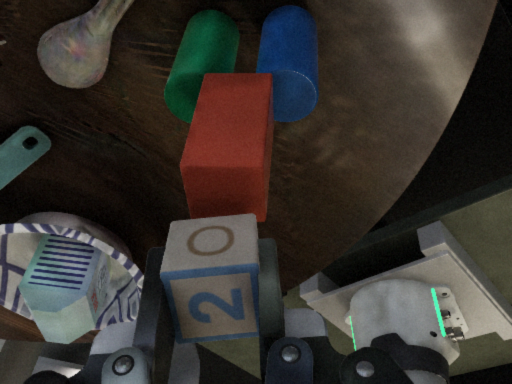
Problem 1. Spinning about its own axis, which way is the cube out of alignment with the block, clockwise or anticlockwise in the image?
It's out anticlockwise.
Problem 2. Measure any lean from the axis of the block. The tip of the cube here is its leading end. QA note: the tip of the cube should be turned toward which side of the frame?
Right
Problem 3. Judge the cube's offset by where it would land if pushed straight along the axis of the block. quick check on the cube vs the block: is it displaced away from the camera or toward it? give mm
away from the camera, 15.9 mm
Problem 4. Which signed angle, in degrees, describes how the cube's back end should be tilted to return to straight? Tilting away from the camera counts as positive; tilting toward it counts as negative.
+18°
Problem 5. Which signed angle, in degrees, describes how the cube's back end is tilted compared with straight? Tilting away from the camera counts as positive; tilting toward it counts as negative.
-18°
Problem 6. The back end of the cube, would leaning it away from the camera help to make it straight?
Yes
